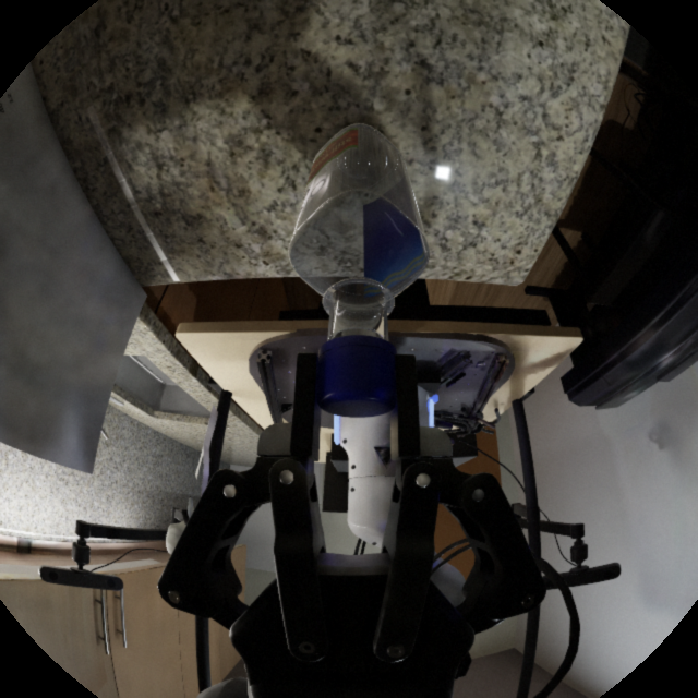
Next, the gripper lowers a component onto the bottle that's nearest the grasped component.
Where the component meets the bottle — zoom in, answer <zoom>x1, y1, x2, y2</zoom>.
<zoom>290, 270, 430, 410</zoom>
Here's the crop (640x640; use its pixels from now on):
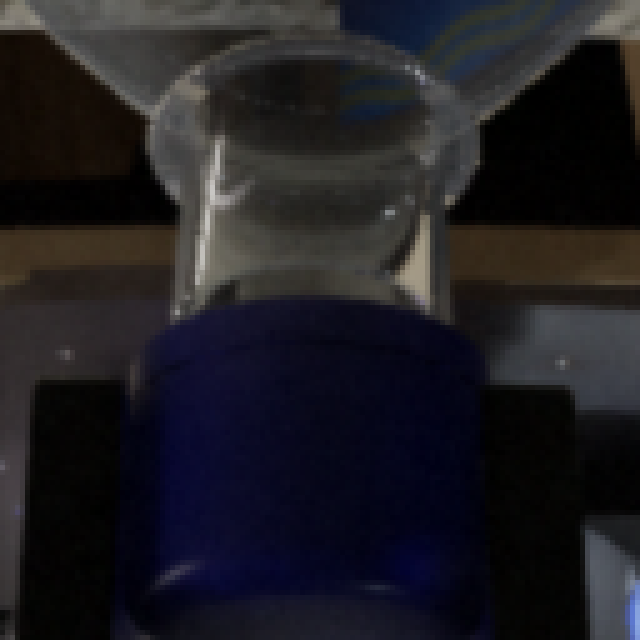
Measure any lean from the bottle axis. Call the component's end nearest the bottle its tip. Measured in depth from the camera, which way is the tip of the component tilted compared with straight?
Toward the camera
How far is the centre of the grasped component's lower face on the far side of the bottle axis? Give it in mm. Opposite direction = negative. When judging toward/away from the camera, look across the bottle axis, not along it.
-3.4
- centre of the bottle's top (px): [311, 335]
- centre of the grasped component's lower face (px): [310, 383]
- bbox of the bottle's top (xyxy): [172, 255, 453, 402]
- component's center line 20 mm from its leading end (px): [309, 610]
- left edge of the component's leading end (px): [131, 382]
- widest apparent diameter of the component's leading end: 360 px
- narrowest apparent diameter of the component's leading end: 161 px
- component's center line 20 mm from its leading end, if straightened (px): [306, 606]
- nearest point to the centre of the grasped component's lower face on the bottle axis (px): [310, 402]
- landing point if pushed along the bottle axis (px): [311, 315]
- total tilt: 3°
